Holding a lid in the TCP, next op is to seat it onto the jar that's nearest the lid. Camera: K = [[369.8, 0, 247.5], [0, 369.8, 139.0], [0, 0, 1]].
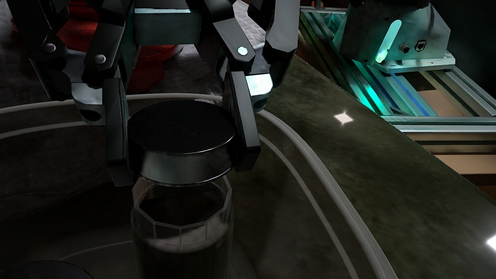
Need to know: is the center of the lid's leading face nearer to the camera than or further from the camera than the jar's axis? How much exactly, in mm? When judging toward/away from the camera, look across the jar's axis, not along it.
further, 16.3 mm

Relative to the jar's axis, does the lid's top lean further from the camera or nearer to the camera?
further

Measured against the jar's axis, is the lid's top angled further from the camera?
yes

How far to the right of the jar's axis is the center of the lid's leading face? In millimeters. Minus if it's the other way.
0.7

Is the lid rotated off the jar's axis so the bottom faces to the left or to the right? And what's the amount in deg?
right, 1.1°

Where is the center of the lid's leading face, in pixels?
[184, 153]

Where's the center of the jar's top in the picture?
[183, 189]

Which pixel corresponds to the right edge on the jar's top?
[231, 187]

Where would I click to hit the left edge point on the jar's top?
[131, 191]

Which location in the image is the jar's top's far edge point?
[182, 157]

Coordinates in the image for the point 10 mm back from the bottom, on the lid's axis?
[183, 132]

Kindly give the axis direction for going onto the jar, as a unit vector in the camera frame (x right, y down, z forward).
[-0.09, 0.79, 0.61]

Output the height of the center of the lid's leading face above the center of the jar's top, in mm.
4.4 mm

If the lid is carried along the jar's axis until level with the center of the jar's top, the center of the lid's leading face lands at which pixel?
[184, 161]
